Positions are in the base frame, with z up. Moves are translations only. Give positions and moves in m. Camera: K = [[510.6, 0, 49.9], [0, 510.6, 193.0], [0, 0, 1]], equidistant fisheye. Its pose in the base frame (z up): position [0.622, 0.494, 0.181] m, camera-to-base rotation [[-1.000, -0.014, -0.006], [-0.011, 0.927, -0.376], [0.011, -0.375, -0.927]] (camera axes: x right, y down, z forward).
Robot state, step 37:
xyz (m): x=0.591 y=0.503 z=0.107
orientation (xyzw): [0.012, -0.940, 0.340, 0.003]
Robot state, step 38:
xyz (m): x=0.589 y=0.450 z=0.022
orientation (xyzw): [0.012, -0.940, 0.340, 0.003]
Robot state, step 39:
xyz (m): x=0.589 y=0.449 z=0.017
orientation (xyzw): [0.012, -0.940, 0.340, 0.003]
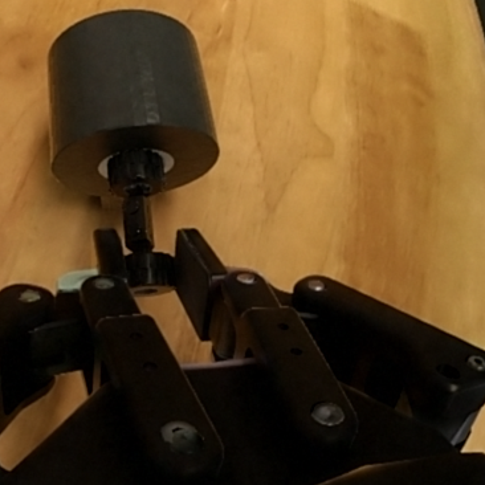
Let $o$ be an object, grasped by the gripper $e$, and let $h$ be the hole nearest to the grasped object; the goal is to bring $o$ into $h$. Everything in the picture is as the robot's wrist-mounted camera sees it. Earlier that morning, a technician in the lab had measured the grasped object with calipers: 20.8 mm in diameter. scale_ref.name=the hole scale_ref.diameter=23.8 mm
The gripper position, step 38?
x=0.589 y=0.450 z=0.022

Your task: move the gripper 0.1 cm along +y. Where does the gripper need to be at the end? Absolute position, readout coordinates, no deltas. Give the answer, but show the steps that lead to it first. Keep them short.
Now at x=0.589 y=0.449 z=0.017
Move by x=0.000 y=0.001 z=0.000
x: 0.589 + 0.000 = 0.589
y: 0.449 + 0.001 = 0.450
z: 0.017 + 0.000 = 0.017
Final answer: x=0.589 y=0.450 z=0.017

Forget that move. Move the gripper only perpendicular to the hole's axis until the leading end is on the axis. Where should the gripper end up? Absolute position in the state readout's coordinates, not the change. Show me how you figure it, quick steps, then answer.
Now at x=0.589 y=0.449 z=0.017
Move by x=-0.002 y=0.000 z=-0.009
x: 0.589 - 0.002 = 0.587
y: 0.449 + 0.000 = 0.449
z: 0.017 - 0.009 = 0.008
Final answer: x=0.587 y=0.449 z=0.008
